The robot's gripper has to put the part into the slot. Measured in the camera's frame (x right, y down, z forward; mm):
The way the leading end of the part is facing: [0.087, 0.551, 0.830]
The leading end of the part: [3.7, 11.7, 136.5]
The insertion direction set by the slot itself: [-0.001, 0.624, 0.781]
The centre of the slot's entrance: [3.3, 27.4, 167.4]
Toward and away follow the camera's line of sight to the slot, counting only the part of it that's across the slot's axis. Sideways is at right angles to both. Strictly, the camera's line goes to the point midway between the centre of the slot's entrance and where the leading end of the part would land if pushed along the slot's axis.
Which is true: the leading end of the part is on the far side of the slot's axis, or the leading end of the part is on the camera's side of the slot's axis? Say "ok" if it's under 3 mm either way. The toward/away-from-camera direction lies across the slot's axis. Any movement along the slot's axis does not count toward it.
Camera's side
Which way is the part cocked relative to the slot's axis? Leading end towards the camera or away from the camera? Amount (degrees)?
5° away
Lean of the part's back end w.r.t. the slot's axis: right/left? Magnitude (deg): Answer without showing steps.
5° left
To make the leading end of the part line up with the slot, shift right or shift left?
Left
